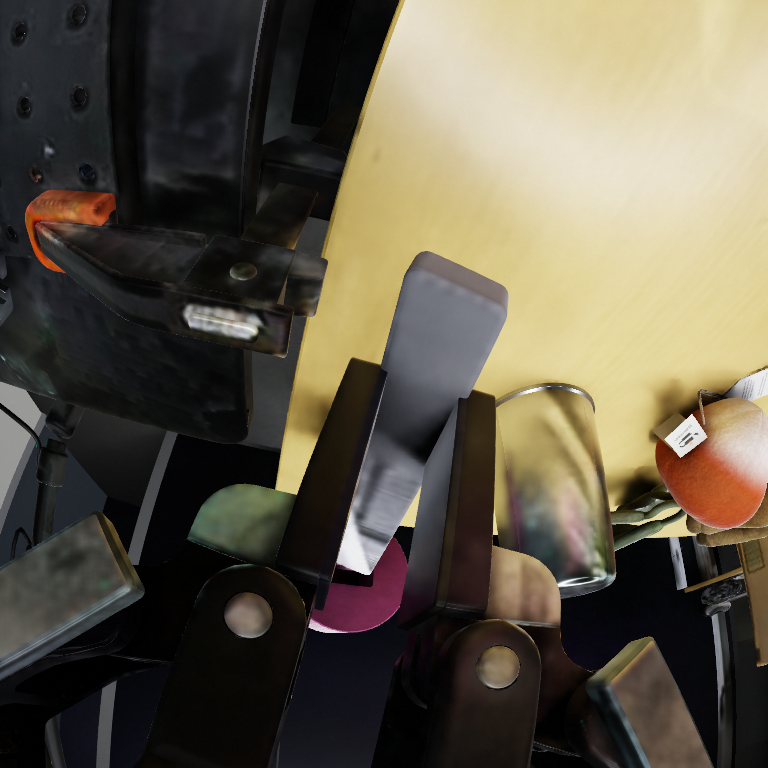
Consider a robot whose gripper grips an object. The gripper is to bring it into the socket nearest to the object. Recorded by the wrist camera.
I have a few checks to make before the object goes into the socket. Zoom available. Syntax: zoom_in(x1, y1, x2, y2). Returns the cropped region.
zoom_in(270, 470, 410, 610)
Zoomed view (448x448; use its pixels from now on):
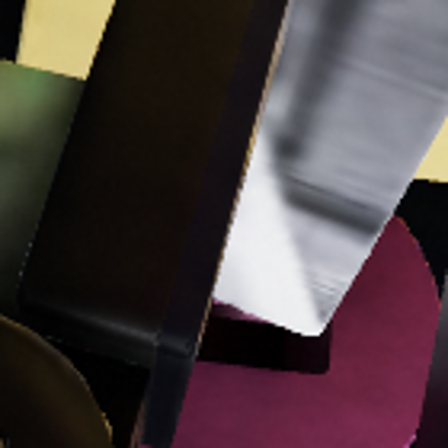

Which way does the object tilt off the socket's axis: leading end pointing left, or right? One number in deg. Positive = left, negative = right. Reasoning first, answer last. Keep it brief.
Leading end at (267, 291)
50 mm back along its center line: (338, 126)
If it were straight, that would be at (391, 185)
The difference has a component of 51.1 px left
At about 11.06 px/mm, that's 51.1 / 11.06 = 4.6 mm
Its rear end leans asin(4.6 / 50) = 5° that way, so its leading end points right
Final answer: -5

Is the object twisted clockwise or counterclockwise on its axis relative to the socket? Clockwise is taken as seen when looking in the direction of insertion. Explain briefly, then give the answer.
Across its leading end, its midline runs from (208, 268) to (327, 313)
Matched to the socket, that would run from (204, 284) to (330, 297)
So it's rolled about 16° clockwise
Final answer: clockwise

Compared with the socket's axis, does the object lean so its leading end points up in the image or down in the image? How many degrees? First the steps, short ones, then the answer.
Leading end at (267, 291)
50 mm back along its center line: (338, 126)
If it were straight, that would be at (391, 185)
The difference has a component of 55.8 px up in the image
At about 10.72 px/mm, that's 55.8 / 10.72 = 5.2 mm
Its rear end leans asin(5.2 / 50) = 6° that way, so its leading end points down in the image
Final answer: down, 6°

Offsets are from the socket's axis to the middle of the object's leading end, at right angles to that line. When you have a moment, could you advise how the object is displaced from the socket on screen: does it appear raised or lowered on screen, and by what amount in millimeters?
Raised, 4.2 mm

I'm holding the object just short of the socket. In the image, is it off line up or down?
up

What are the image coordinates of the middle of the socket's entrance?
(255, 325)

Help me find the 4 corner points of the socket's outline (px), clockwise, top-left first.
(182, 272), (334, 293), (329, 375), (172, 357)

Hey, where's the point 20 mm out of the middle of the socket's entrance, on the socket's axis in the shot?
(293, 296)

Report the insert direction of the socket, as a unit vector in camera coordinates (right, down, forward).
[-0.28, 0.58, 0.76]

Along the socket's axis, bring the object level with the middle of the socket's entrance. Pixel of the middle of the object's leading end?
(265, 293)
